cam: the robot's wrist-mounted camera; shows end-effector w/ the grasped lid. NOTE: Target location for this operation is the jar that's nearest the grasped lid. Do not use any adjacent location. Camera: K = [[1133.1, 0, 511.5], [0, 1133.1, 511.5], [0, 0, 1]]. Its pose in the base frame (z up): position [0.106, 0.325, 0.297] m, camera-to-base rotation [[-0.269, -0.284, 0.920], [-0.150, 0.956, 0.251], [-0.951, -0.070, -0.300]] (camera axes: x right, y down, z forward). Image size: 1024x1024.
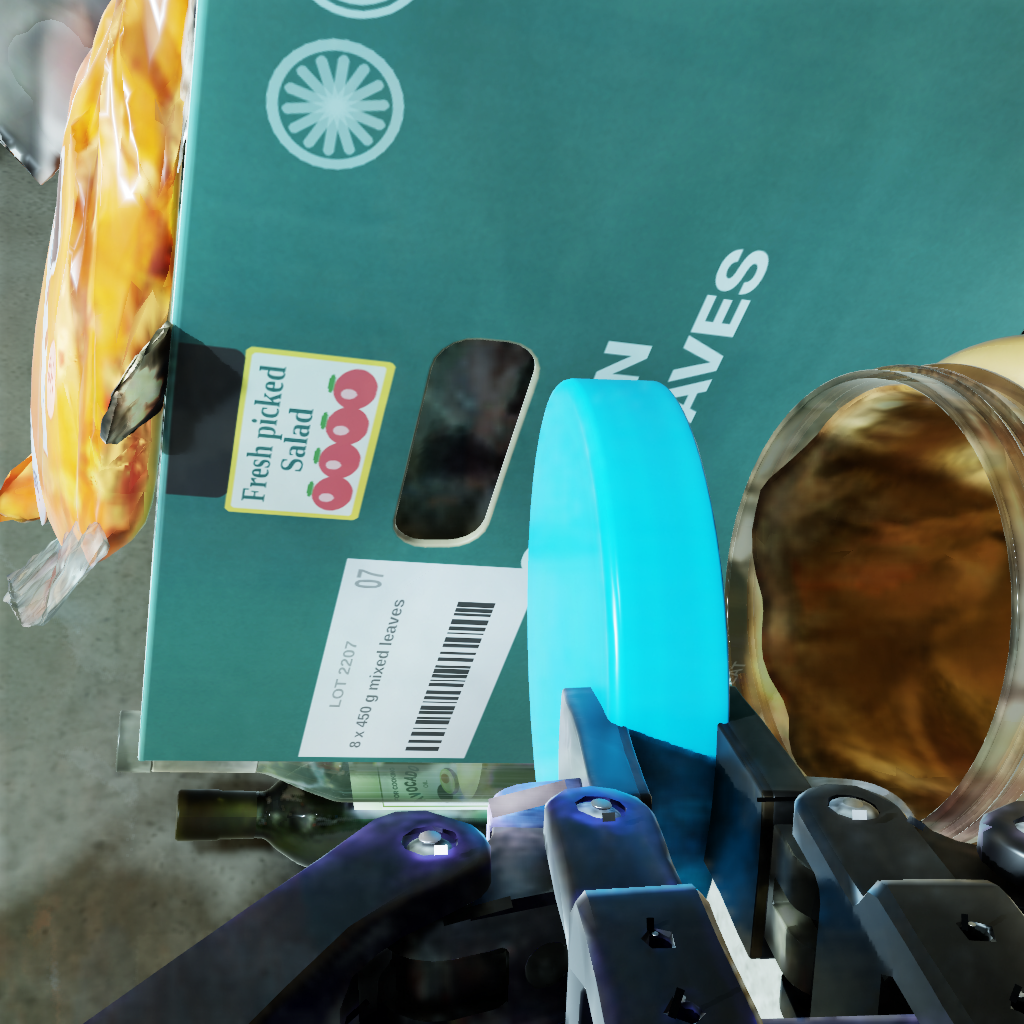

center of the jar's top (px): [840, 603]
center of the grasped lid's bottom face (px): [650, 651]
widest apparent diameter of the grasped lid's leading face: 555 px
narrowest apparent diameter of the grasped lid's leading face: 128 px
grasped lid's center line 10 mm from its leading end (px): [593, 652]
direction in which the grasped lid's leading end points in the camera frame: [0.99, -0.01, 0.10]
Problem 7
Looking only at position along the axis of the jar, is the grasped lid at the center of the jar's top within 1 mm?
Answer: no
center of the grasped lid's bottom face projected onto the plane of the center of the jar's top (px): [817, 657]
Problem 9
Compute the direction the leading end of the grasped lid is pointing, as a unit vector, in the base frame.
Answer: [-0.17, -0.13, -0.98]
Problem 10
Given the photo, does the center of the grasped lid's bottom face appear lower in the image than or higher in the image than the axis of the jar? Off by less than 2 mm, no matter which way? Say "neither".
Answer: lower
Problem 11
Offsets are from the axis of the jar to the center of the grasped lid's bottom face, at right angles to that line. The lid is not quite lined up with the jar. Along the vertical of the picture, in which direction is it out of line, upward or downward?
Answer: Downward
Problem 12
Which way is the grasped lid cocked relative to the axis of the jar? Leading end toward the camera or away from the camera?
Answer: toward
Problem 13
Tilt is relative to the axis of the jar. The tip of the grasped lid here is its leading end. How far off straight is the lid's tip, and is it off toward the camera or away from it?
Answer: 12°, toward the camera
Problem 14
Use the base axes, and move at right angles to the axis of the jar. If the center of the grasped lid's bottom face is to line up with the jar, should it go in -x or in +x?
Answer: -x
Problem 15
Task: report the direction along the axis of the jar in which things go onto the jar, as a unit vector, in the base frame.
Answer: [0.00, 0.00, -1.00]
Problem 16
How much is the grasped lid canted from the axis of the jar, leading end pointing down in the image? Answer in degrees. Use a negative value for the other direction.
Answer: -4
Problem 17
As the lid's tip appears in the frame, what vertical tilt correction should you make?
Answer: Tip tilted down
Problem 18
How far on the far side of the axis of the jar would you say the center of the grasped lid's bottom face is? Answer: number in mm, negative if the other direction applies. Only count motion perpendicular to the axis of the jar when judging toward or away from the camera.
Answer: 7
